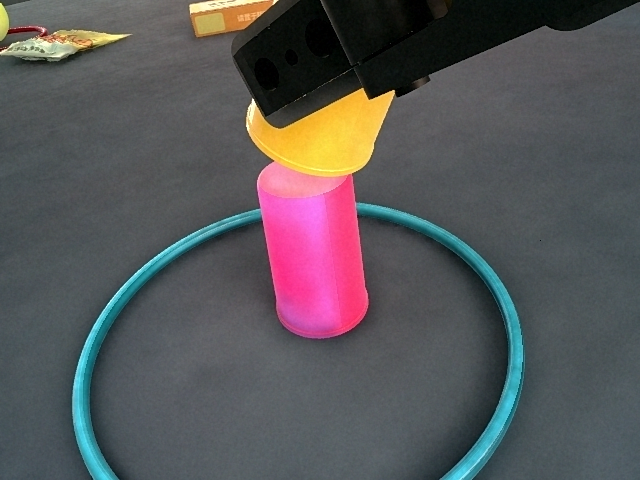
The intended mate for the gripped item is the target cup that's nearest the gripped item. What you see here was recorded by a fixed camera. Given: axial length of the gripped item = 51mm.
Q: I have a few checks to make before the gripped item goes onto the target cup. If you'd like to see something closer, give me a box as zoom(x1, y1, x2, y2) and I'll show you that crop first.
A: zoom(230, 60, 410, 240)
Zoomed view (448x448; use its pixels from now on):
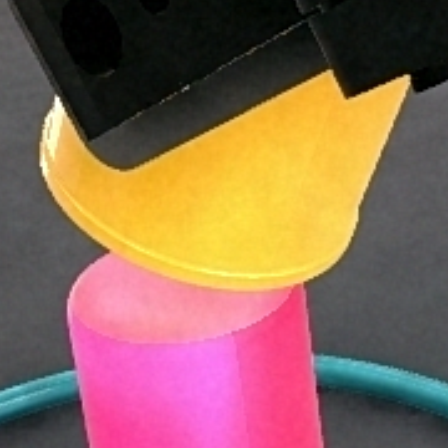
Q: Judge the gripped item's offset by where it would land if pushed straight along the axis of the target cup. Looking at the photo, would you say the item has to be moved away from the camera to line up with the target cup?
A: No
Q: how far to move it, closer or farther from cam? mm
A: closer, 4.1 mm
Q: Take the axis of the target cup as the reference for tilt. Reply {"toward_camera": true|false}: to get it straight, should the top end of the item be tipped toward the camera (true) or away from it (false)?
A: {"toward_camera": false}
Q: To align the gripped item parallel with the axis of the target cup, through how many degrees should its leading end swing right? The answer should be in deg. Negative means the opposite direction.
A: +20.3
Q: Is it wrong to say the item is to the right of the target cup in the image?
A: No
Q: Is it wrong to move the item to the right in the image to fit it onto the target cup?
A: Yes
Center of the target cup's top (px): (182, 277)
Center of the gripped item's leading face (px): (200, 180)
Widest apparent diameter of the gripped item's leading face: 324 px
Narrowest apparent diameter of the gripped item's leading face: 187 px
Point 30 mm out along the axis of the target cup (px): (144, 21)
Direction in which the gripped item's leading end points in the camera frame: [-0.26, 0.64, 0.72]
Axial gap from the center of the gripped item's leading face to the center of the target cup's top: 10.0 mm
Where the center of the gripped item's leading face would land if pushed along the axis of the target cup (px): (210, 257)
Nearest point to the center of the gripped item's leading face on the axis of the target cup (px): (170, 200)
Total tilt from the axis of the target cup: 24.2 deg
